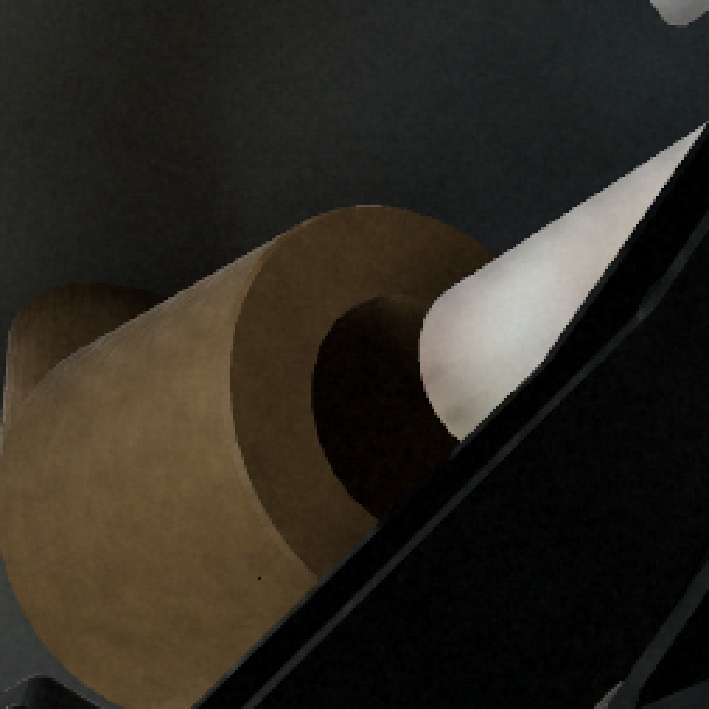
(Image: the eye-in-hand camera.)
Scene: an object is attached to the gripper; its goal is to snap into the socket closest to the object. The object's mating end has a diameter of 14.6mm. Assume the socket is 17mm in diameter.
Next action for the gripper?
Tilt the object's tail end 3° down in the image and 3° toward the camera, pivoting on its leading end. Shift the object 5.1 mm toward the camera. Then slide it straight in.
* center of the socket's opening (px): (417, 414)
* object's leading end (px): (489, 377)
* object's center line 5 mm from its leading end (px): (535, 352)
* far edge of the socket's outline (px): (503, 375)
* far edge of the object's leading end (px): (552, 349)
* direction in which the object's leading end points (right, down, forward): [-0.64, 0.35, 0.69]
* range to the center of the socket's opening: 18.7 cm
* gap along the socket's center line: 2.5 mm
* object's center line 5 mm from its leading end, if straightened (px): (534, 356)
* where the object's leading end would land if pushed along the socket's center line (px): (468, 387)
